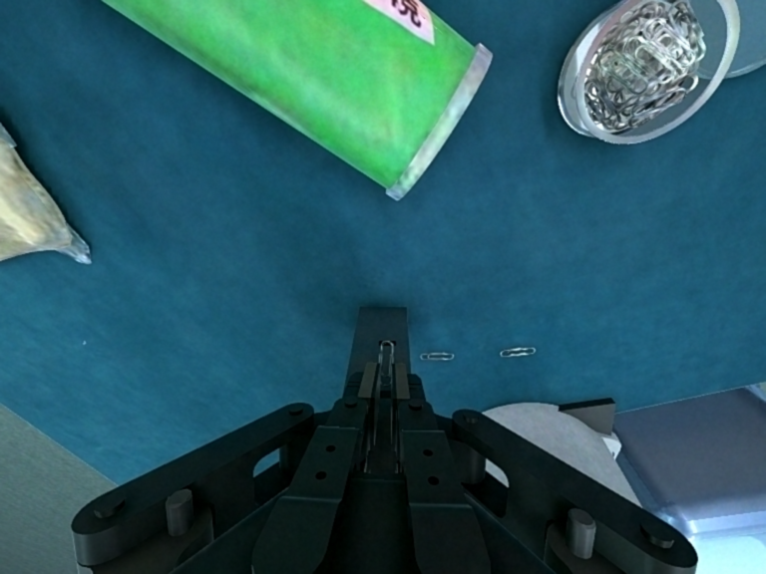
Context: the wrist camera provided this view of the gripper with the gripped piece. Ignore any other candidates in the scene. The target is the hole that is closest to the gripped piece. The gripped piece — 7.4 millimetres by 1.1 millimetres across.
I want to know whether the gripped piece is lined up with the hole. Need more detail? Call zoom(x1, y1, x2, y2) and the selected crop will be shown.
zoom(340, 320, 440, 420)
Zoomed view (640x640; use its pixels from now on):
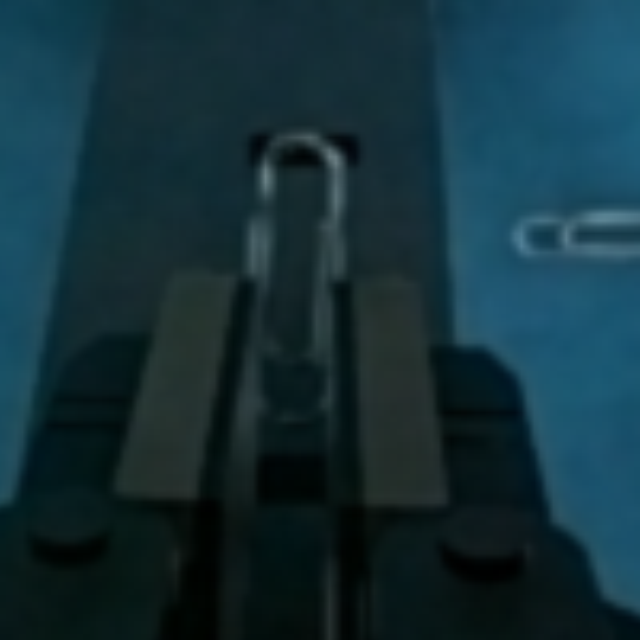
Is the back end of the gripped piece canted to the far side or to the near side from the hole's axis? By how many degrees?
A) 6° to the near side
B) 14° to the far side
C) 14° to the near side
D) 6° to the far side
D
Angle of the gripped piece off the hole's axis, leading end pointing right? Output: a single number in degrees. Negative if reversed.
-1
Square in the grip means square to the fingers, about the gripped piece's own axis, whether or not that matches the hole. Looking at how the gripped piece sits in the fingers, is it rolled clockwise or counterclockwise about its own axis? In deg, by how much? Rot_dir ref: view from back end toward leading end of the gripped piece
Clockwise, 6°
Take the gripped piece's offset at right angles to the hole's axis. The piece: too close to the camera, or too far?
Too far
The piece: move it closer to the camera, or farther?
Closer
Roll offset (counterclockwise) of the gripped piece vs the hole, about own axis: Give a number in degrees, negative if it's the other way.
-7
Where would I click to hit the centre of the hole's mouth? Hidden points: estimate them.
(291, 478)
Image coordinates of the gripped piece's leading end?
(293, 427)
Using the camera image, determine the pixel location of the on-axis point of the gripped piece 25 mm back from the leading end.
(297, 167)
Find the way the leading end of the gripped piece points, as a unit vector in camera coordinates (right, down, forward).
[-0.01, 0.92, 0.39]
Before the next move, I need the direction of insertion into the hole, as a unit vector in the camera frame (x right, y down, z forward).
[0.00, 0.88, 0.48]
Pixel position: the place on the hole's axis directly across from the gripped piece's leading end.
(291, 442)
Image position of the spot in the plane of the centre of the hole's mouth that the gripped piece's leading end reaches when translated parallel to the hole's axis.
(293, 462)
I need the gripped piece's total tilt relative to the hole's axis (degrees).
6°
